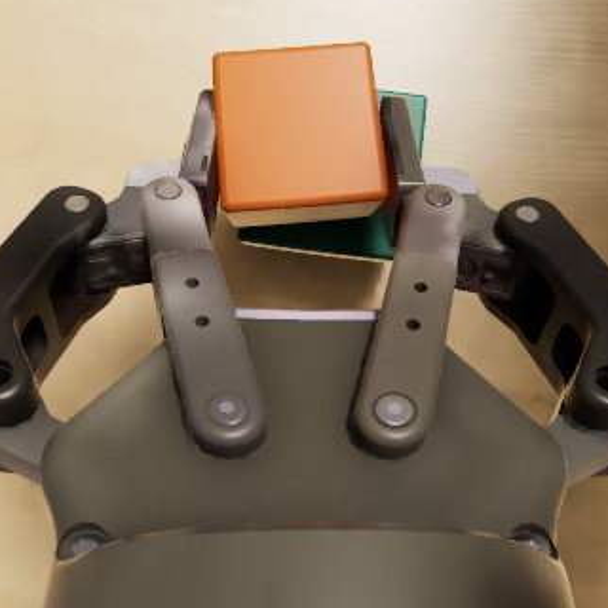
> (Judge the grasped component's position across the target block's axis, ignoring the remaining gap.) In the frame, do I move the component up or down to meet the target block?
down

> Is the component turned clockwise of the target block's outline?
No.

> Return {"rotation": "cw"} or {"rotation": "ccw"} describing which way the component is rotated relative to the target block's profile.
{"rotation": "ccw"}

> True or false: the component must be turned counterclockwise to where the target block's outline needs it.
False

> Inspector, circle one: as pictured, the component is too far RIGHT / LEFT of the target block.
Left

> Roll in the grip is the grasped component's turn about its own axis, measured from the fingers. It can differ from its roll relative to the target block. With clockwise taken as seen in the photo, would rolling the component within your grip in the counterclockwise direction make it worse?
Yes

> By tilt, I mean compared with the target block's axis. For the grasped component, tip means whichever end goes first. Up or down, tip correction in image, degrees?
Up 3°

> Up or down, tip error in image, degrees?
Down 3°

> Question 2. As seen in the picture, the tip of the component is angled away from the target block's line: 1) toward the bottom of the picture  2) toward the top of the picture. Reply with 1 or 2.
1
